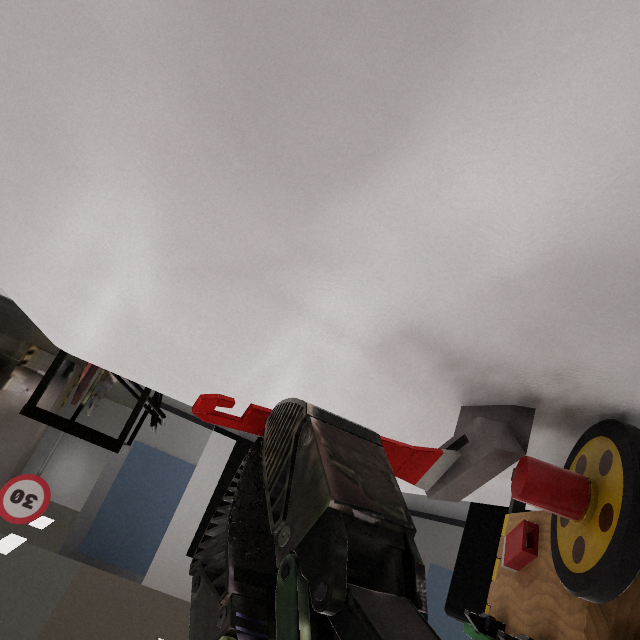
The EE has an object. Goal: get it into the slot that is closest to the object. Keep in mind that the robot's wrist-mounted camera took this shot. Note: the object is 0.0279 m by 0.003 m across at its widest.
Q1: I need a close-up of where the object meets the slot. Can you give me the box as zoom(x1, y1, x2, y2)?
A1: zoom(370, 430, 490, 550)
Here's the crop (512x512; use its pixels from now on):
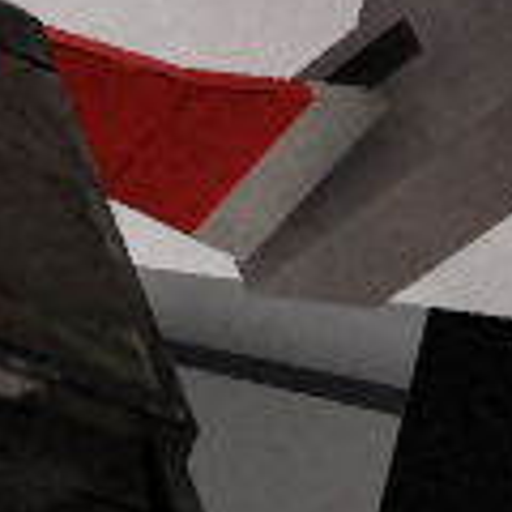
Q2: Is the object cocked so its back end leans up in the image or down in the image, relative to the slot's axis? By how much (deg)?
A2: 4° up
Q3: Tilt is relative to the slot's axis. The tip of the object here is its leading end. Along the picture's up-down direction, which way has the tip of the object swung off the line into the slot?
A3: Downward
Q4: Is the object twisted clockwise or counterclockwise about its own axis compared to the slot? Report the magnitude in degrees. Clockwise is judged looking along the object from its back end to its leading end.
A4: 11° counterclockwise
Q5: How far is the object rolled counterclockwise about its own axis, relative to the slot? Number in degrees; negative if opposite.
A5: 11
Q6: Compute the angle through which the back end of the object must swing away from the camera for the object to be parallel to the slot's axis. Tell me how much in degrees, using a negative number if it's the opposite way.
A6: -1
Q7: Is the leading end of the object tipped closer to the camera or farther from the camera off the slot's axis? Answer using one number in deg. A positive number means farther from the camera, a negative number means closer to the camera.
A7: -1
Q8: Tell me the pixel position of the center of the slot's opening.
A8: (325, 100)
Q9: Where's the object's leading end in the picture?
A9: (309, 177)
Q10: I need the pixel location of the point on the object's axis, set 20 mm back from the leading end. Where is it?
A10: (199, 146)
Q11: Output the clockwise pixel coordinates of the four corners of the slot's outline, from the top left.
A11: (235, 147), (404, 15), (422, 49), (250, 181)
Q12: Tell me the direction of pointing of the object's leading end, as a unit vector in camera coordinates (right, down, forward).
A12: [0.77, 0.34, 0.54]
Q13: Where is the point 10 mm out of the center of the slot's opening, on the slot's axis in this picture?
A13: (273, 89)
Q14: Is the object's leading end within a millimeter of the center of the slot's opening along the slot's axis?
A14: yes
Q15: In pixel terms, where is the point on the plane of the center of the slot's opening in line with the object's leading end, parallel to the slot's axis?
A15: (315, 178)
